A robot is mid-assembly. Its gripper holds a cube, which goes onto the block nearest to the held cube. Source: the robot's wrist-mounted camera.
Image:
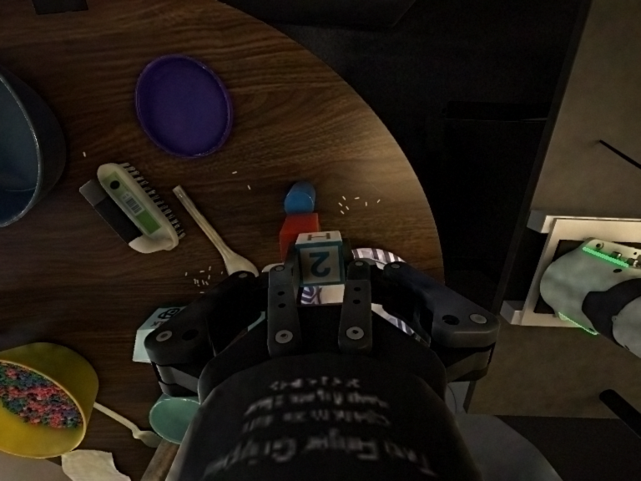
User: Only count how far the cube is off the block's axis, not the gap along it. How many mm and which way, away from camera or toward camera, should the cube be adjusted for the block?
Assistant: 5.3 mm away from the camera.
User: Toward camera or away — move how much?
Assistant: 5.3 mm away from the camera.
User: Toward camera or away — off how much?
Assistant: 5.3 mm toward the camera.
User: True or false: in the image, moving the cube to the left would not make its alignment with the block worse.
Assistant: True
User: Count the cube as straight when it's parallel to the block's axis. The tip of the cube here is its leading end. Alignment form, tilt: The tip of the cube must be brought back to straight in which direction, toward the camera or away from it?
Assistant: The tip must be brought back 6° toward the camera.
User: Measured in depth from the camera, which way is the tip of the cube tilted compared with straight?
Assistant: Away from the camera
